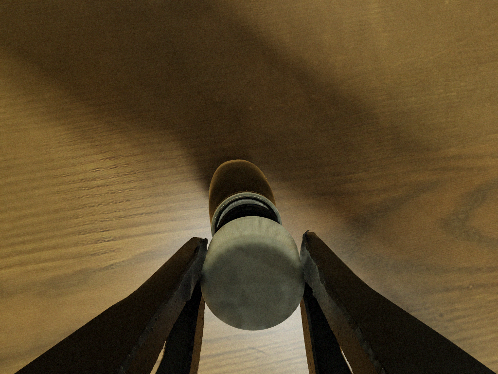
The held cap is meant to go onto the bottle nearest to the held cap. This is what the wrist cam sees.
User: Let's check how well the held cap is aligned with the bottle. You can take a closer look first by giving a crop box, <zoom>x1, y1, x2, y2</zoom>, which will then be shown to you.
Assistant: <zoom>130, 160, 320, 350</zoom>
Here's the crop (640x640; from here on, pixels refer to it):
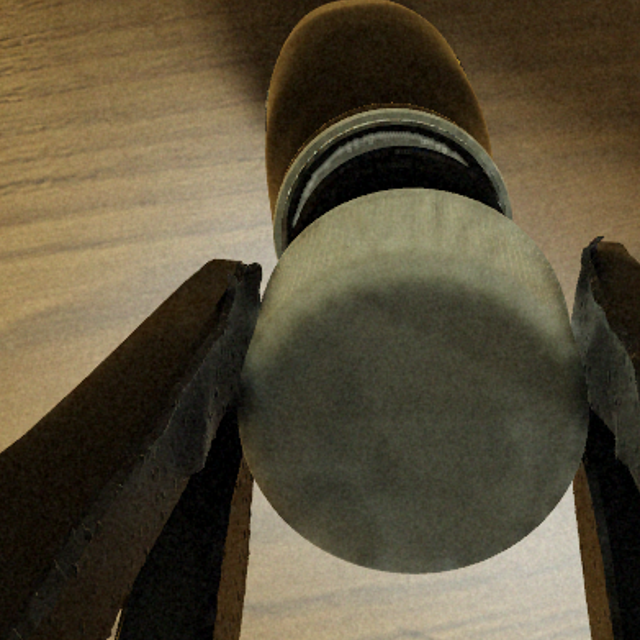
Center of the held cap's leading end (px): [413, 336]
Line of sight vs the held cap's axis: 25.8°
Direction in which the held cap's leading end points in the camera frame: [0.01, -0.21, 0.98]

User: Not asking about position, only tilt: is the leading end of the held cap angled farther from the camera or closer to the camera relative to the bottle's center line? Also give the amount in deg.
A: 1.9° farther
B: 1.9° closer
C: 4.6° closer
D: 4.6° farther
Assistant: C

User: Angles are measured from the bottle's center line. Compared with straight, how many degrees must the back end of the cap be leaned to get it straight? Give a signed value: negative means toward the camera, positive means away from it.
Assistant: -4.6°
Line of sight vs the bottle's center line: 16.0°
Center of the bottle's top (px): [401, 256]
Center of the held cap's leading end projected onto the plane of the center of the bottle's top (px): [401, 289]

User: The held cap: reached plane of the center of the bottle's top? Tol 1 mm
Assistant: No
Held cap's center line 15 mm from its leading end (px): [413, 419]
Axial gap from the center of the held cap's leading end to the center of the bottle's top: 14.6 mm
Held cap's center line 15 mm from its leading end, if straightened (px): [429, 401]

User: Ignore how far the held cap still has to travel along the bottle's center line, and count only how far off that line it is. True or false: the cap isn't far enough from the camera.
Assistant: False

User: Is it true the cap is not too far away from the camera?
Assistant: No

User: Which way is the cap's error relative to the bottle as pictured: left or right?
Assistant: Left

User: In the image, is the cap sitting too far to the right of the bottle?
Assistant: No
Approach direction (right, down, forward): [-0.07, -0.10, 0.99]
